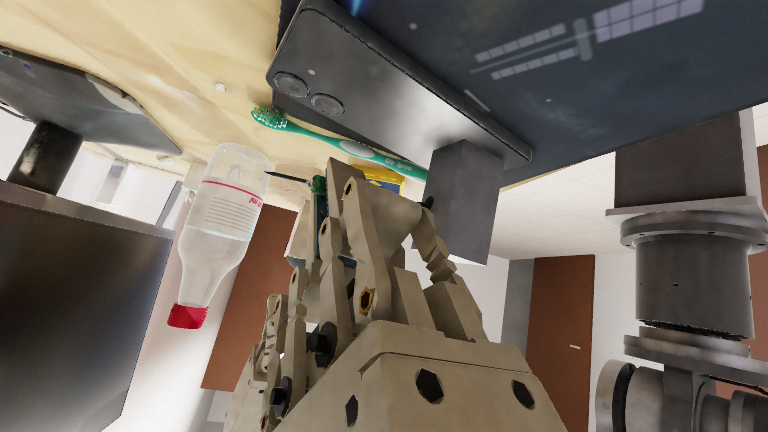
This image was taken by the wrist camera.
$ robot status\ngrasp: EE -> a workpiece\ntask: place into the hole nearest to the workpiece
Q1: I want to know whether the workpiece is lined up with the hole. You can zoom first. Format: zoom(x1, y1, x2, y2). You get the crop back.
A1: zoom(370, 170, 470, 270)
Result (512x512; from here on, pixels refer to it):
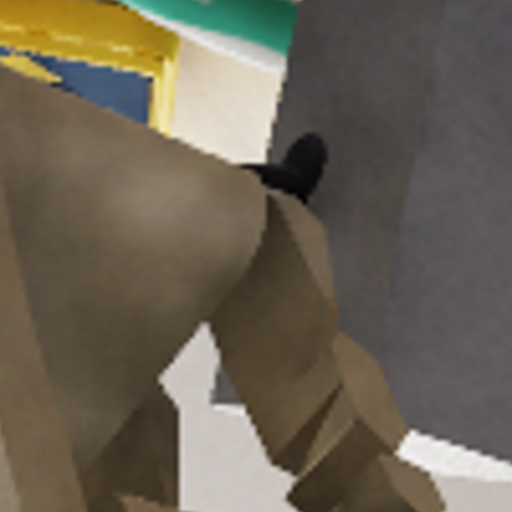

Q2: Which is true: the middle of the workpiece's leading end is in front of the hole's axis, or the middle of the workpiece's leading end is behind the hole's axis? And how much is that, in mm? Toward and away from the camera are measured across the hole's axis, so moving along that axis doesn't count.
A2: in front, 3 mm

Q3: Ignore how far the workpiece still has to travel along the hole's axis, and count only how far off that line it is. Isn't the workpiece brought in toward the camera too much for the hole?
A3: Yes

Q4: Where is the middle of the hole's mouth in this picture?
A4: (301, 168)

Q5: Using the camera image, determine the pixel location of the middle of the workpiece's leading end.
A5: (285, 202)

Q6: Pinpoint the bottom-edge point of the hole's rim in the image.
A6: (286, 203)

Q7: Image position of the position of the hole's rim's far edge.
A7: (281, 161)

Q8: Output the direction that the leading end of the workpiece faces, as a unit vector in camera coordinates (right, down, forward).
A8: [0.76, 0.14, 0.63]

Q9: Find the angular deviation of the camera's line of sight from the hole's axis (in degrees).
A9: 56.1°

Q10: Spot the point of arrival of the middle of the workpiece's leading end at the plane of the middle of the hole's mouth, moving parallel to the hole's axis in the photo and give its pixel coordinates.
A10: (299, 207)

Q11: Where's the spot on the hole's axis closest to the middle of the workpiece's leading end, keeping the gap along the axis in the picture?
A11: (287, 163)
